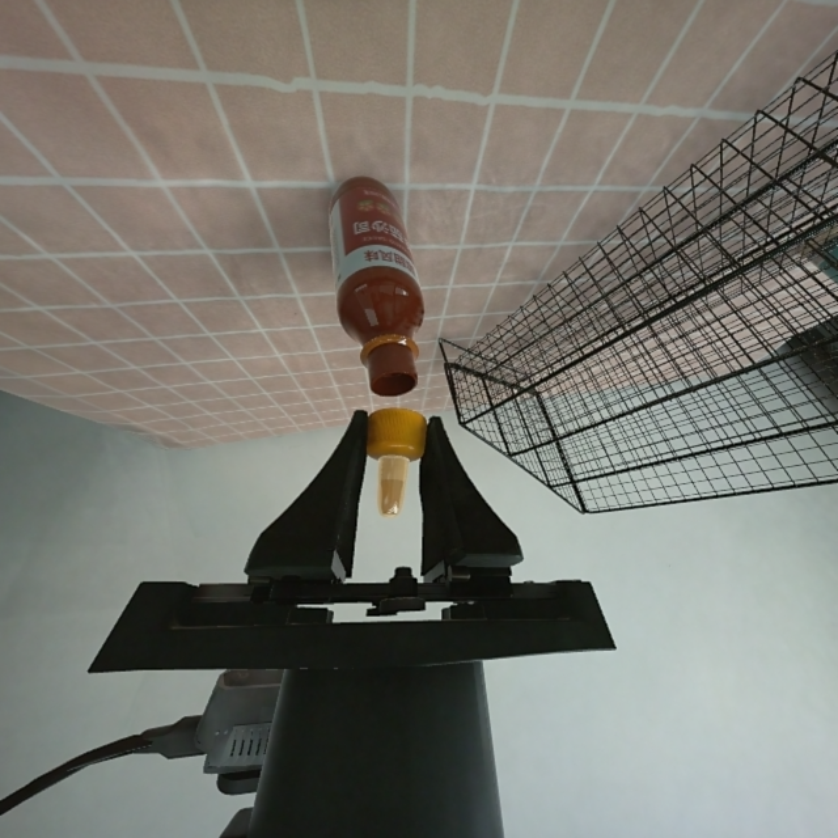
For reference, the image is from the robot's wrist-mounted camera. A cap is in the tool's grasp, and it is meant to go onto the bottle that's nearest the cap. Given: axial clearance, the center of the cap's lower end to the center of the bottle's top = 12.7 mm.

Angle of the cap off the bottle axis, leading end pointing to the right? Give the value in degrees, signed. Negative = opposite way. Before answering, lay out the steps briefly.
Leading end at (397, 420)
30 mm back along its center line: (393, 475)
If it were straight, that would be at (406, 475)
The difference has a component of 12.4 px to the left
At about 2.02 px/mm, that's 12.4 / 2.02 = 6.1 mm
Its tail end leans asin(6.1 / 30) = 12° that way, so its leading end points to the right
Answer: 12
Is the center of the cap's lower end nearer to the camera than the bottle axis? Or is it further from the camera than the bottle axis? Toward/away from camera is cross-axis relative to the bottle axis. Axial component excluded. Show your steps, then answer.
Leading end at (397, 420), bottle at (394, 385)
Gap along the axis ≈ 12.7 mm
Pushed straight on, it lands at (394, 400)
Its miss has a component of 14.6 px further from the camera
Scale that way ≈ 0.91 px/mm
Offset = 14.6 / 0.91 = 16.0 mm
Answer: further
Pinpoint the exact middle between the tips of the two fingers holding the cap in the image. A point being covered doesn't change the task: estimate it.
(396, 426)
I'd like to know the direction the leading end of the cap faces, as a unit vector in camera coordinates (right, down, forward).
[0.02, -0.91, 0.41]
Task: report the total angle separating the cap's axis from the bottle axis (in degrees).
12 degrees
